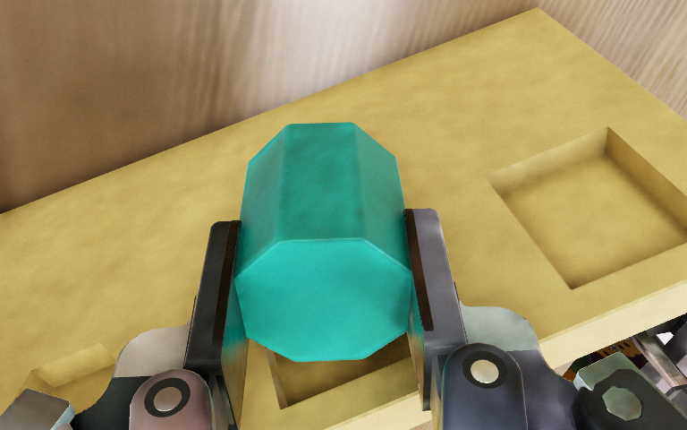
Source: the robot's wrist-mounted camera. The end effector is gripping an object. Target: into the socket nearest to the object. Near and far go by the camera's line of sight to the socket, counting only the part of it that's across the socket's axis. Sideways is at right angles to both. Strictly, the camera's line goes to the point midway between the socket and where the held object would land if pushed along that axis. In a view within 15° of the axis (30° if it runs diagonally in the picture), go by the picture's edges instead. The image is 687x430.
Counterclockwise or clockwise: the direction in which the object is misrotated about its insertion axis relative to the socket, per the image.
clockwise

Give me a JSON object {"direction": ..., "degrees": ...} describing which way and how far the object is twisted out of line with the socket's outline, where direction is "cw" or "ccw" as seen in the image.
{"direction": "cw", "degrees": 15}

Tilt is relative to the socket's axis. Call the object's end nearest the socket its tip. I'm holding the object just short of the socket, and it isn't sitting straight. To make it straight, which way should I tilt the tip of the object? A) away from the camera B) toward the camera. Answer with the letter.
A

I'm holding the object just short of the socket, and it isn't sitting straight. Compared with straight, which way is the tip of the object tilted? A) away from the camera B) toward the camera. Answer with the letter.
B

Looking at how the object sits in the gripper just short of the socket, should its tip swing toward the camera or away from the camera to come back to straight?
Its tip should swing 3° away from the camera.

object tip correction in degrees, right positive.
14

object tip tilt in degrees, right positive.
-14
